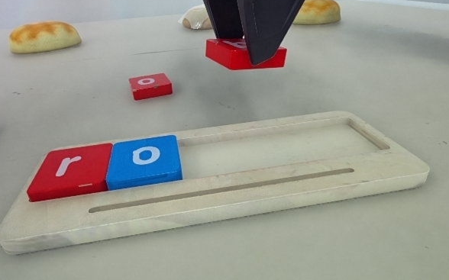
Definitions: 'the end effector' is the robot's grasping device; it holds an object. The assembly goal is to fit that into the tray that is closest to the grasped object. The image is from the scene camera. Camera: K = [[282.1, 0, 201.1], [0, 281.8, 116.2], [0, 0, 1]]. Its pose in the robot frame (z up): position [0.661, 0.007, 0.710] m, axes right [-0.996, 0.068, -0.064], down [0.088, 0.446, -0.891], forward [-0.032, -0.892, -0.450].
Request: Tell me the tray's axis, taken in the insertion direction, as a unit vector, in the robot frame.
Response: [0.00, 0.00, -1.00]
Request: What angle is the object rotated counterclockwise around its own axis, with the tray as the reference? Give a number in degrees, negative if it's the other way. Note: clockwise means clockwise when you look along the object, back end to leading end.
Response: +14
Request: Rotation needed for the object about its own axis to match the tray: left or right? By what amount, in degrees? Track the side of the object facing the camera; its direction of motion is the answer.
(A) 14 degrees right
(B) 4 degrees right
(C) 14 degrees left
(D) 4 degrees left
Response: C
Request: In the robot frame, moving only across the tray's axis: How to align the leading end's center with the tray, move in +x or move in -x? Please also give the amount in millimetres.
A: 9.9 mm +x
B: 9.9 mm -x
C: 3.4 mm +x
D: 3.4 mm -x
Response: B
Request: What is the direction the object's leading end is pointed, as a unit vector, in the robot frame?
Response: [0.12, 0.04, -0.99]
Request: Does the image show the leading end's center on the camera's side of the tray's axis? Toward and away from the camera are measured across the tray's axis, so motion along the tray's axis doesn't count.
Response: no
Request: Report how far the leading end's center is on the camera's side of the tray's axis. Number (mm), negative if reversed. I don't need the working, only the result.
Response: -23.6
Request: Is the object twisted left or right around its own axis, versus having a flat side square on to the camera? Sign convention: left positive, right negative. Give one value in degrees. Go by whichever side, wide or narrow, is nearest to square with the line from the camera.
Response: -32
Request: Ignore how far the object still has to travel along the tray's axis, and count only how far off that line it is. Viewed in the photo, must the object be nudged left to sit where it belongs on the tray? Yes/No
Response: No
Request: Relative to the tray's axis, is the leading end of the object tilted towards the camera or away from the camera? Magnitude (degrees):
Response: towards, 4 degrees
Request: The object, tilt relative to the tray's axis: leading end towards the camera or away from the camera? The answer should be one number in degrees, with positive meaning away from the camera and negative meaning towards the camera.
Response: -4
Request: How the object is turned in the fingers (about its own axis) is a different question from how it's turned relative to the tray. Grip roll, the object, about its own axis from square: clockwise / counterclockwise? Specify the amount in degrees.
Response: counterclockwise, 1 degree
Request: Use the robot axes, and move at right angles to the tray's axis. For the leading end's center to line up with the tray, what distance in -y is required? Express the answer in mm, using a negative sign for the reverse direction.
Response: -26.9
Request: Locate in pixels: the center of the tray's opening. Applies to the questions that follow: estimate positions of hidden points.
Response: (273, 144)
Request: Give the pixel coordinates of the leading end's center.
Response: (243, 61)
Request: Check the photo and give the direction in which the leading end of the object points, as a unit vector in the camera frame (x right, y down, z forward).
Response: [-0.05, 0.91, 0.41]
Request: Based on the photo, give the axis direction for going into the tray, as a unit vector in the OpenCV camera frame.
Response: [0.06, 0.89, 0.45]
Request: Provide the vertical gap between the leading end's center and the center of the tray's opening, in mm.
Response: 35.8 mm
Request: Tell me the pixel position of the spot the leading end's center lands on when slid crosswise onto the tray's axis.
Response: (277, 75)
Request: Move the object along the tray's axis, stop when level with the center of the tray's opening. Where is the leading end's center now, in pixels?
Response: (242, 121)
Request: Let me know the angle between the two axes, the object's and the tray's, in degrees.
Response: 7 degrees
